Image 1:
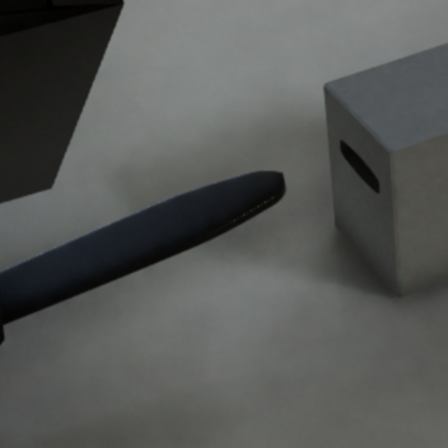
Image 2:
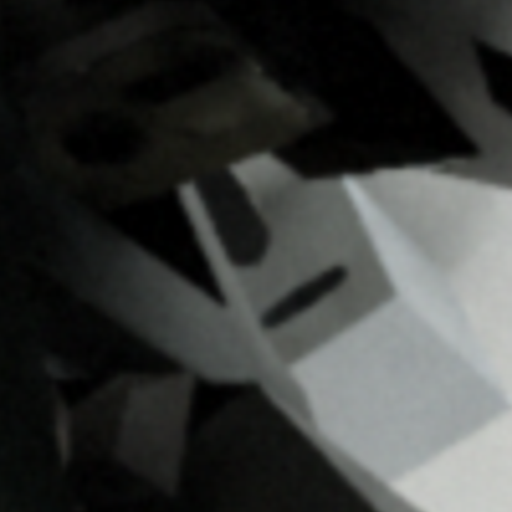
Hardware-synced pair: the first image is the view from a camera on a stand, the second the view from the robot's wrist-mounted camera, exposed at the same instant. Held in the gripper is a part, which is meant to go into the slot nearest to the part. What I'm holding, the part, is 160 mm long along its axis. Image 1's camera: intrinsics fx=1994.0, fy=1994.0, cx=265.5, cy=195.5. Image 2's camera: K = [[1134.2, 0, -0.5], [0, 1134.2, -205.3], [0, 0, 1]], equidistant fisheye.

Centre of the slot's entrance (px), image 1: x=359, y=166
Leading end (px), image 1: x=284, y=179
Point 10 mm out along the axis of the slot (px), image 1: x=306, y=184
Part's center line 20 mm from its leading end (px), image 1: x=175, y=225
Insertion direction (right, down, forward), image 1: [0.90, -0.31, 0.30]
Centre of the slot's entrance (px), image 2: x=303, y=297
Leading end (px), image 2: x=257, y=257
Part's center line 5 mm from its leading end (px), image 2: x=235, y=237
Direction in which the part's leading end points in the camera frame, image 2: [0.67, 0.72, 0.19]
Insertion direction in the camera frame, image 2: [0.66, 0.70, 0.27]
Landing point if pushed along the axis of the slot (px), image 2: x=311, y=305
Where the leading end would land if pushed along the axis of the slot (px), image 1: x=357, y=154
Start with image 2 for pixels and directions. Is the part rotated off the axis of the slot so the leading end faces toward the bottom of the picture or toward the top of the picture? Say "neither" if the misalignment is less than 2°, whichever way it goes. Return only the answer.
neither
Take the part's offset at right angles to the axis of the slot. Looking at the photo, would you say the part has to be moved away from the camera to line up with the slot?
Yes
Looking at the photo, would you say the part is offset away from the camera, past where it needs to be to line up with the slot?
No
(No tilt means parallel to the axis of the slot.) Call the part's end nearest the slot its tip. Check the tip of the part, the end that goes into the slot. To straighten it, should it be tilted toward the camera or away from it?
Away from it
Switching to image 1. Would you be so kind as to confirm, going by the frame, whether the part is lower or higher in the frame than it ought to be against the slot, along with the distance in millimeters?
Higher, 2.1 mm
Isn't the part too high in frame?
Yes
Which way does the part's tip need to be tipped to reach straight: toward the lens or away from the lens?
Away from the lens, by 2°.
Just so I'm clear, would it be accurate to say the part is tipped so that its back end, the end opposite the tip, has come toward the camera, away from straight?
No
